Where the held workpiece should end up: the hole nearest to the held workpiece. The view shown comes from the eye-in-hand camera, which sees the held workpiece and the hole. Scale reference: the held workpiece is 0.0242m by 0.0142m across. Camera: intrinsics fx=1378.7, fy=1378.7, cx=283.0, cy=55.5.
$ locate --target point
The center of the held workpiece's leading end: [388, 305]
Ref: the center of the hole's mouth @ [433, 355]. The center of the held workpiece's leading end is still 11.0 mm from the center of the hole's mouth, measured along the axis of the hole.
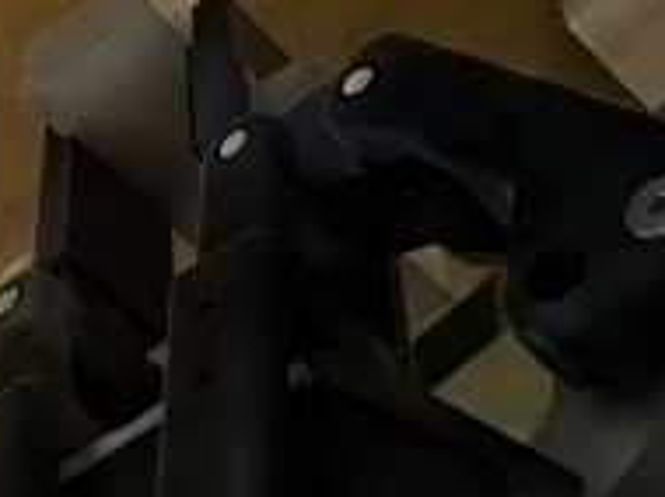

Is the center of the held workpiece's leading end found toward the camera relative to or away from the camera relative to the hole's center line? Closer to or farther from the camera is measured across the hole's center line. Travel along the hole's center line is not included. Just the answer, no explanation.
Away
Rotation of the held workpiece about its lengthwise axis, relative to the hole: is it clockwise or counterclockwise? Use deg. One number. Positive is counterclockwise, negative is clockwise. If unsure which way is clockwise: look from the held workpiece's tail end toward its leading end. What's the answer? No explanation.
-1.6
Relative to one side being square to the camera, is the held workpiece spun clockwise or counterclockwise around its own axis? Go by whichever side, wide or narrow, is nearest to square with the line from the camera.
Clockwise
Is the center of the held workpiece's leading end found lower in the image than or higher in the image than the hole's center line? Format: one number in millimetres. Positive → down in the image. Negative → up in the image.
-1
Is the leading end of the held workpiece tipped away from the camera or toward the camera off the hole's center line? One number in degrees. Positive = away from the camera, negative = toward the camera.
20.1
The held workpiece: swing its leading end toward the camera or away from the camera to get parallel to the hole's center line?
Toward
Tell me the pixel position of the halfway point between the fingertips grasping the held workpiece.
[177, 97]
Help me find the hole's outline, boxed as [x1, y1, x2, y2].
[372, 276, 499, 438]
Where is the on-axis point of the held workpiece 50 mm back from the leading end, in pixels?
[200, 132]
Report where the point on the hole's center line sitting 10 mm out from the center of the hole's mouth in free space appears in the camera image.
[392, 317]
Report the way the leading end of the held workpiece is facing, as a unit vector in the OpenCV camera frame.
[0.61, 0.62, 0.50]
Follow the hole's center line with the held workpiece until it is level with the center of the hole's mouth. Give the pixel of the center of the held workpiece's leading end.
[434, 346]
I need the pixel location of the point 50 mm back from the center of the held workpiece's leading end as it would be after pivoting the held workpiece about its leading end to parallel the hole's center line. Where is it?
[171, 111]
